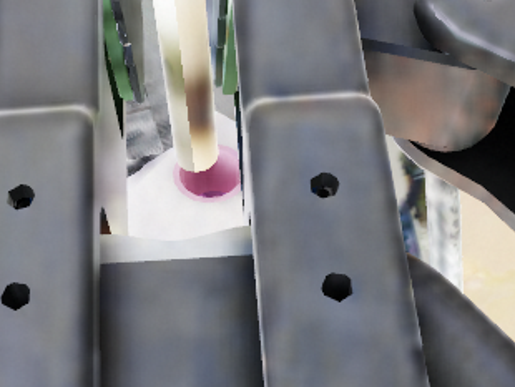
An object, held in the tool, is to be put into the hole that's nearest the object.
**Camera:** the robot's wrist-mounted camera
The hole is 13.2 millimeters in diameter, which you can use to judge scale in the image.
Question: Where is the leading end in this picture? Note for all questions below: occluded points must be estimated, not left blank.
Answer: (196, 154)

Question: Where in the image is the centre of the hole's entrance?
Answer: (210, 172)

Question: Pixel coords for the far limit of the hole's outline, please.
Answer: (208, 148)

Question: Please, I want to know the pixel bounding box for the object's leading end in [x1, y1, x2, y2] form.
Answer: [175, 137, 218, 172]

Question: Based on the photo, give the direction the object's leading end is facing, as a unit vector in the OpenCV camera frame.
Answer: [0.11, 0.58, 0.80]

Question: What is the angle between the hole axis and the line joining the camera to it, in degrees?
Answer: 39°

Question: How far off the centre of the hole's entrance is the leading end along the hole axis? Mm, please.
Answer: 6.2 mm

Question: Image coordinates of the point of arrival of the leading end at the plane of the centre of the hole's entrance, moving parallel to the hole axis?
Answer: (198, 173)

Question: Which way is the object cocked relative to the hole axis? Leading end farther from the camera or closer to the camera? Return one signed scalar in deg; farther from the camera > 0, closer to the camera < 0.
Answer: 4

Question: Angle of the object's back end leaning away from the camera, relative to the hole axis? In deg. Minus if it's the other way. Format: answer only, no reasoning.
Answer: -4

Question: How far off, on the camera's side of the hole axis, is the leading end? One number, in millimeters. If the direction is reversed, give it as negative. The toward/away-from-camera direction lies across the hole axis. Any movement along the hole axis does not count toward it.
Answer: -0.1
